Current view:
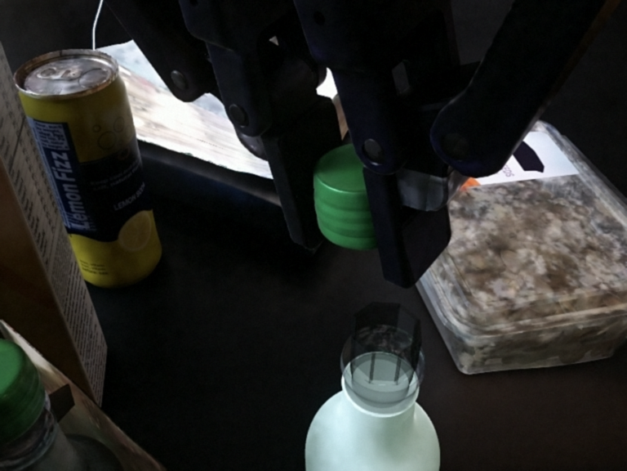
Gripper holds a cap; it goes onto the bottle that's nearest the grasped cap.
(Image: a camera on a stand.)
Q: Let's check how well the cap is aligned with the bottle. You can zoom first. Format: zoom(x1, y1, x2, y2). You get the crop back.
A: zoom(200, 110, 500, 410)
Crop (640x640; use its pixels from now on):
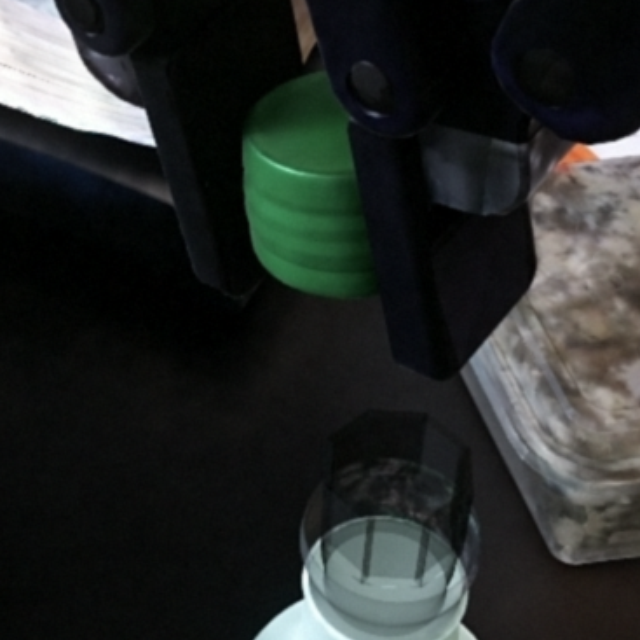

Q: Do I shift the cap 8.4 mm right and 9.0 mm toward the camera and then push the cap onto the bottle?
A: Not yet. Tilt the cap's tail end 6° right and 4° toward the camera, pivoting on its bottom. Then make that move, and push it straight on.

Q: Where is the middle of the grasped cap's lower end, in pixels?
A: (354, 238)

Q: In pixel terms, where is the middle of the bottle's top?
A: (398, 465)

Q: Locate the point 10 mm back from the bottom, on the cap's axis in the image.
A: (349, 171)

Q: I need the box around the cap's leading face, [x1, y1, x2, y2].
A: [253, 180, 457, 303]

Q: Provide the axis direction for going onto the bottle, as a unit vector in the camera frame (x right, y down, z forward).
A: [0.00, 0.74, 0.67]

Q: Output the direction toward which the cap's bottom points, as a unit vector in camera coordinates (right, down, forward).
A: [0.10, 0.79, 0.61]

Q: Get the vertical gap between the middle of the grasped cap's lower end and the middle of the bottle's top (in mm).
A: 31.7

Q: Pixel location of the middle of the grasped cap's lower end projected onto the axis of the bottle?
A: (418, 293)

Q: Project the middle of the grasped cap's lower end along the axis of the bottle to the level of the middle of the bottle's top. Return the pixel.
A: (342, 409)
